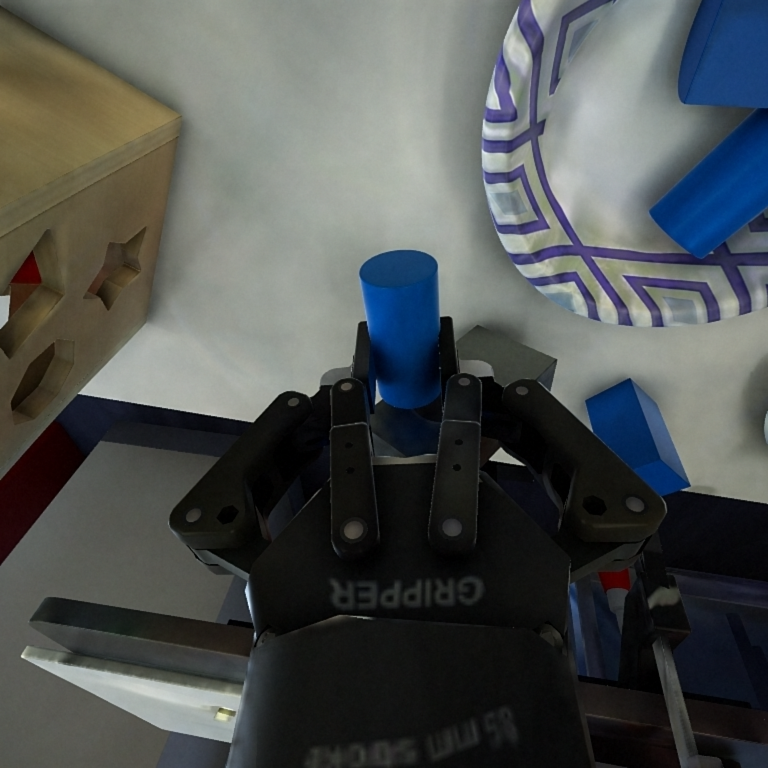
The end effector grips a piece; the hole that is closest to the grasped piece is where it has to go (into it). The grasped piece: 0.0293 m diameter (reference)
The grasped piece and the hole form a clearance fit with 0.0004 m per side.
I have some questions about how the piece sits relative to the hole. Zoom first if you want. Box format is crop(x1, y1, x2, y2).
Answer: crop(290, 210, 530, 450)
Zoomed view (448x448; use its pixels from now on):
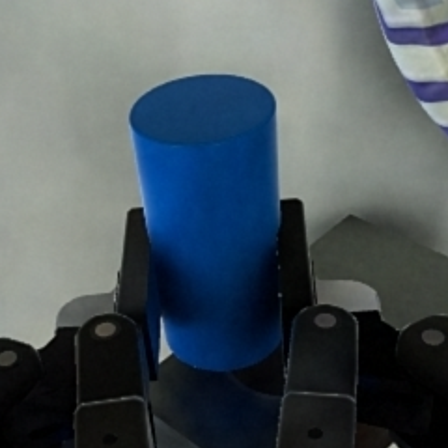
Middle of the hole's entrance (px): (284, 351)
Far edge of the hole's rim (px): (281, 311)
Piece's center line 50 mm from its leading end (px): (206, 151)
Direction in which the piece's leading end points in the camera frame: [0.11, 0.74, 0.67]
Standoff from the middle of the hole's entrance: 10 mm
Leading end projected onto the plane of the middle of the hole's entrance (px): (226, 356)
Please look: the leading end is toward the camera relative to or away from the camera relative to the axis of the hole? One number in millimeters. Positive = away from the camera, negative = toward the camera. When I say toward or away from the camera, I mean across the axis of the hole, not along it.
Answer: -1
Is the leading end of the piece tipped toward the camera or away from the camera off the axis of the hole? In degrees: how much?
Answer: Toward, 1°
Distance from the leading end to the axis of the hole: 15 mm
